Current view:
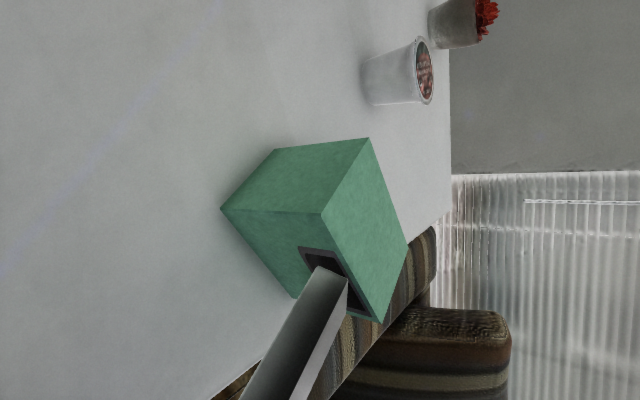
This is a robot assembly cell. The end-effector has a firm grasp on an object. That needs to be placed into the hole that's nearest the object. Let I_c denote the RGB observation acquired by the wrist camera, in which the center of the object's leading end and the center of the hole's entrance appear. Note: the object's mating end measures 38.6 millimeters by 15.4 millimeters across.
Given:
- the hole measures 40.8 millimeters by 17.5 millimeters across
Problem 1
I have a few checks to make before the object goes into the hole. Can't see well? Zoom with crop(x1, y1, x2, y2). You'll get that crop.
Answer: crop(190, 150, 440, 400)
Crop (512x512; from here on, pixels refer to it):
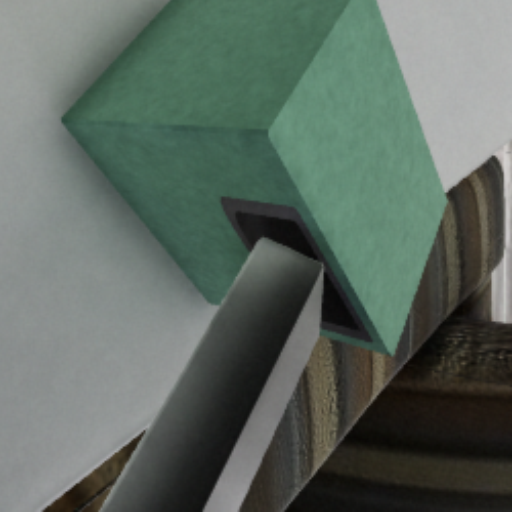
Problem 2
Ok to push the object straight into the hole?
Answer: No. Twist the object 24° counterclockwise, as seen from its back end. Then slide it straight in.
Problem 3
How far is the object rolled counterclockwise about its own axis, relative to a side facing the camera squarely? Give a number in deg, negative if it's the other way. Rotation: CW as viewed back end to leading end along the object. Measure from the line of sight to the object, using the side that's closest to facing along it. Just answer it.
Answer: +11
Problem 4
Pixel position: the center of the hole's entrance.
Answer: (296, 273)
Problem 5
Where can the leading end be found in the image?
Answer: (291, 286)
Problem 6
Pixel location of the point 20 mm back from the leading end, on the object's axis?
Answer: (245, 372)
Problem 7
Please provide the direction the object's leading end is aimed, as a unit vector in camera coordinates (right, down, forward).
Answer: [0.47, -0.69, 0.55]
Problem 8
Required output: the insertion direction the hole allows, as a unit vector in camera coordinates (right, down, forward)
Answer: [0.45, -0.68, 0.58]
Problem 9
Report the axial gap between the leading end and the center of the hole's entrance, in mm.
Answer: 3.2 mm
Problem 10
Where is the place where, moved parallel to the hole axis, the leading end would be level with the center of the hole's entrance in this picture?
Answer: (297, 273)
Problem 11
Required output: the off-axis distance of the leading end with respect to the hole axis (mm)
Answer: 0.2 mm
